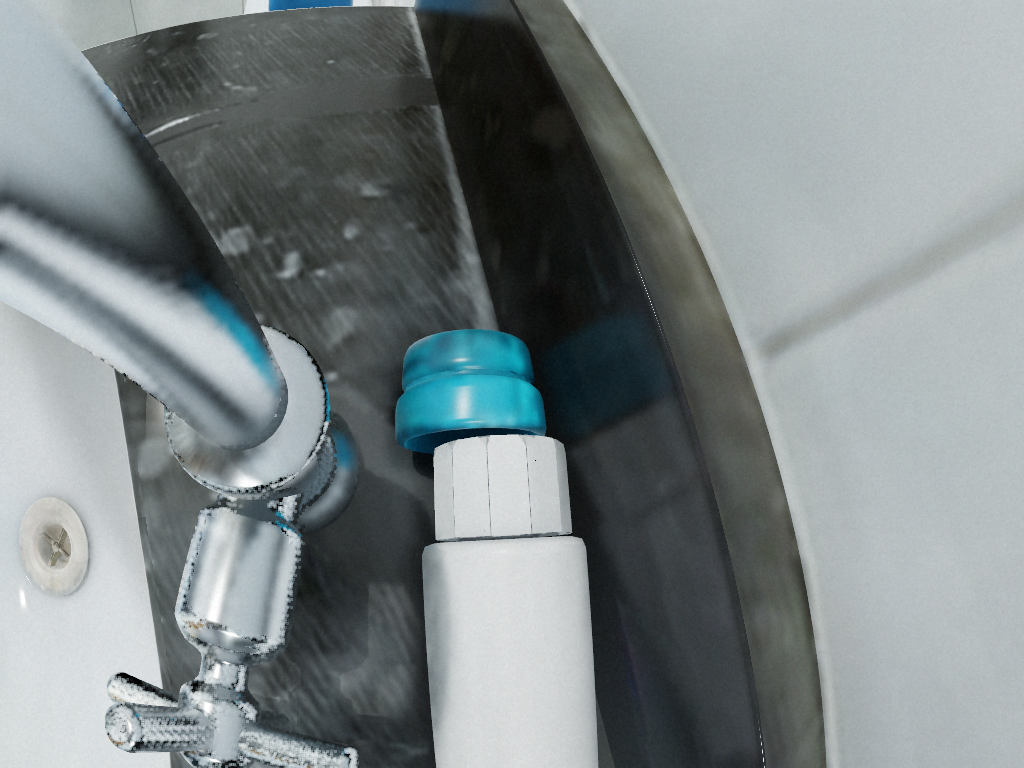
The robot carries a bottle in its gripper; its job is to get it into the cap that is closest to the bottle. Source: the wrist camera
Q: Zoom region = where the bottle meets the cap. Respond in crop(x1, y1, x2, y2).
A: crop(170, 188, 750, 768)
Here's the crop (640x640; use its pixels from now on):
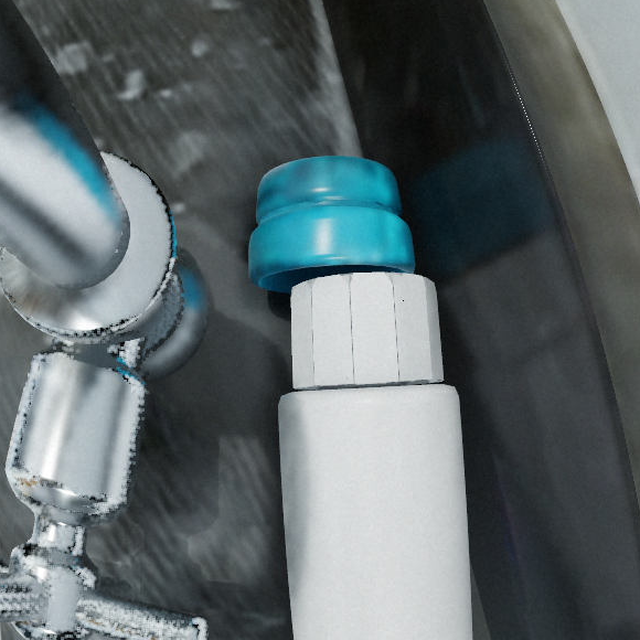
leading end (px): [362, 289]
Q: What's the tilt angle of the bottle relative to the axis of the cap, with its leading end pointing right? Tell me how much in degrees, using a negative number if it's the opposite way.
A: +1
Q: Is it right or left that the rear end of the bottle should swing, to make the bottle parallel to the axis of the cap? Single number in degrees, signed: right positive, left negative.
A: +1
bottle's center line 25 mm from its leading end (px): [368, 398]
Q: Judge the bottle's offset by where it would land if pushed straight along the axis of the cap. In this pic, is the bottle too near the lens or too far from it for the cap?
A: Too near
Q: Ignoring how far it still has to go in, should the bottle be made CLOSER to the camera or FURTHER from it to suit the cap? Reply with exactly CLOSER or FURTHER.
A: FURTHER
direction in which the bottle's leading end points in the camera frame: [-0.06, -0.94, 0.35]
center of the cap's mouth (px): [332, 280]
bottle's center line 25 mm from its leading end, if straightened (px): [371, 397]
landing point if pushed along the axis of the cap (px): [361, 277]
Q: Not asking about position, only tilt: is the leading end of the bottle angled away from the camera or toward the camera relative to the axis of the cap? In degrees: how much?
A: away, 3 degrees
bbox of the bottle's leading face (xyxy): [290, 271, 434, 303]
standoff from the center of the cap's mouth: 3.0 mm
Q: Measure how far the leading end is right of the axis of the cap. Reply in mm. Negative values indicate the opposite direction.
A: +6.8
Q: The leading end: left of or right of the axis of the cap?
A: right
